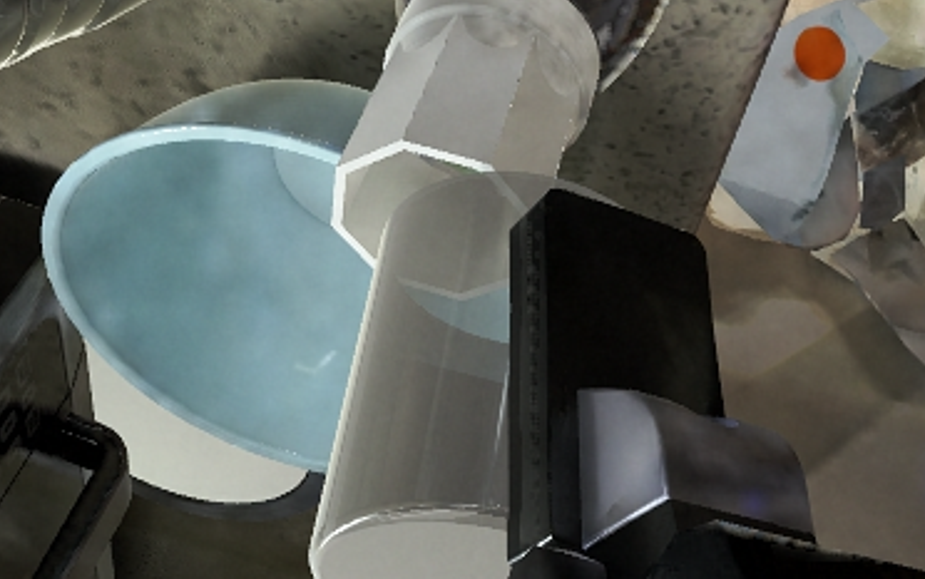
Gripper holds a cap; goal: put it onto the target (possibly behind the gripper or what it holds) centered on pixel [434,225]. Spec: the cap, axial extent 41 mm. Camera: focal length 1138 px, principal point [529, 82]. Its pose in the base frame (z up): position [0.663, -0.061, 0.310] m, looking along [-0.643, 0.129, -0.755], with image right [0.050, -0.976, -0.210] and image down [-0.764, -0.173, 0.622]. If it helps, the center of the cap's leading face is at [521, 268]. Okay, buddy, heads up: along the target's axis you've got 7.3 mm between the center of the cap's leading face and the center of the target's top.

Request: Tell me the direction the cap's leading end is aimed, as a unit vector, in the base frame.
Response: [0.06, 0.10, -0.99]
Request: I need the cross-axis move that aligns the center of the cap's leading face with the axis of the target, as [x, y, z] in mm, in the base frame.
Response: [-3.5, 13.4, 0.0]
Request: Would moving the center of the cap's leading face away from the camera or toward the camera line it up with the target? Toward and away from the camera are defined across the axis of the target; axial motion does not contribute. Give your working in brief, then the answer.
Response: Leading end at [521, 268], target at [434, 225]
Gap along the axis ≈ 7.3 mm
Pushed straight on, it lands at [533, 226]
Its miss has a component of 30.7 px toward the camera
Scale that way ≈ 5.05 px/mm
Offset = 30.7 / 5.05 = 6.1 mm
Answer: away
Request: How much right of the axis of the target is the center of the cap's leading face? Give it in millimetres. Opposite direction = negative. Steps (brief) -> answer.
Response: Leading end at [521, 268], target at [434, 225]
Gap along the axis ≈ 7.3 mm
Pushed straight on, it lands at [533, 226]
Its miss has a component of 94.4 px right
Scale that way ≈ 7.57 px/mm
Offset = 94.4 / 7.57 = 12.5 mm
Answer: 12.5
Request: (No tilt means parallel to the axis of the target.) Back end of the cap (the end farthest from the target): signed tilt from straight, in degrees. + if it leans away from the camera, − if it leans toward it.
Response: 2°
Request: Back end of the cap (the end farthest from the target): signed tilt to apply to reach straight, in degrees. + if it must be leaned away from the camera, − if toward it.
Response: -2°
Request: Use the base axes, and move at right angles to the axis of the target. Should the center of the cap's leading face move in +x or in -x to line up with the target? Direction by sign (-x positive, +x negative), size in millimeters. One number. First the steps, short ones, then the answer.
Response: Move right ≈ -12.5 mm, along [-0.19, -0.98, 0.00]
Move away from the camera ≈ 6.1 mm, along [-0.98, 0.19, 0.00]
x: -12.5 × -0.19 + 6.1 × -0.98 = -3.6 mm
Answer: 3.6
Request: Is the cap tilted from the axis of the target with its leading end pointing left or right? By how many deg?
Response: left, 6 deg
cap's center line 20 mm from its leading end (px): [499, 409]
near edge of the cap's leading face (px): [557, 177]
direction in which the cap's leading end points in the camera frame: [0.11, -0.68, 0.72]
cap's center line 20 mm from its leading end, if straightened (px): [482, 400]
